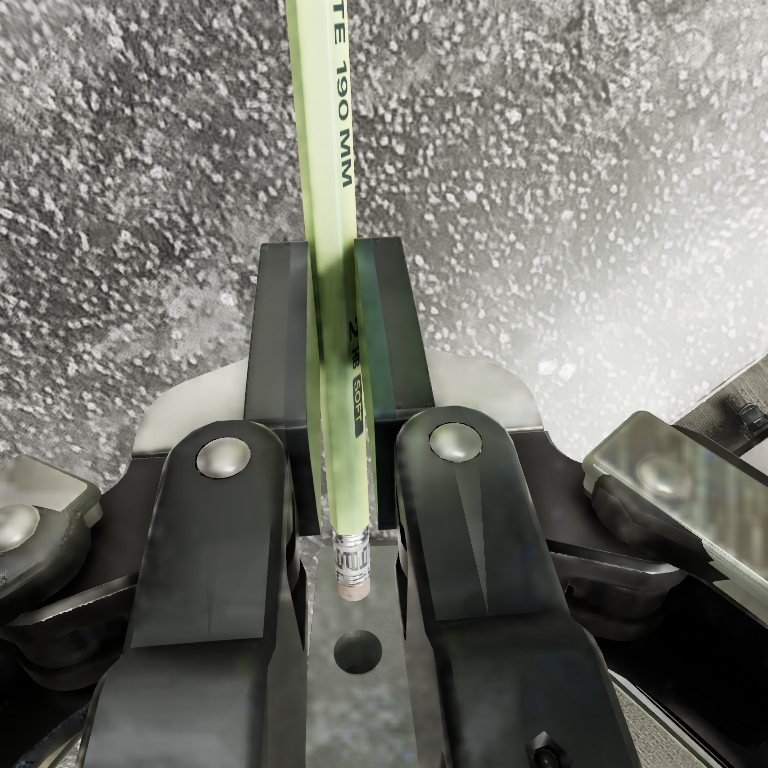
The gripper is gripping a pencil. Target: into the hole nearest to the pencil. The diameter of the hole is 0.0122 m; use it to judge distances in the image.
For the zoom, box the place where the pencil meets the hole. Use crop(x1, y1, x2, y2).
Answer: crop(160, 378, 550, 768)
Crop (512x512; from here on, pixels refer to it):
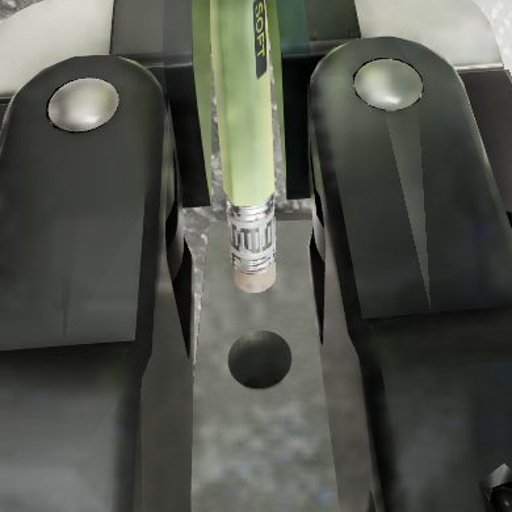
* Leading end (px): [254, 277]
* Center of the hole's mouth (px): [259, 358]
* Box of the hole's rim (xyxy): [227, 330, 291, 389]
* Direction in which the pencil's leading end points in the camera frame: [0.02, 0.84, 0.54]
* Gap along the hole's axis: 34.5 mm
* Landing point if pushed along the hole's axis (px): [263, 392]

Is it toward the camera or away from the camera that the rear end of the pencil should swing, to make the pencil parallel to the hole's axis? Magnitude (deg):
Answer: 4° toward

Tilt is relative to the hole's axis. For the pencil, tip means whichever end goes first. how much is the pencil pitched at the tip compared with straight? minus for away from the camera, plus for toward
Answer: +4°

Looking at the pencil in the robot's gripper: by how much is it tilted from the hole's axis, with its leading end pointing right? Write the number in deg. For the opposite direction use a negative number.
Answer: -1

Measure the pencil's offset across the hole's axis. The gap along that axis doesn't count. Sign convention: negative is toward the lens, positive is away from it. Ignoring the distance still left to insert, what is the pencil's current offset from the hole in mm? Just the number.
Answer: -6.8

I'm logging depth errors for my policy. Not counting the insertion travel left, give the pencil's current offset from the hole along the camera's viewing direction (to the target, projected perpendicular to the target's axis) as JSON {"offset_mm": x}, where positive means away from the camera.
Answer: {"offset_mm": -6.8}
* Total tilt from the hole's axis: 4°
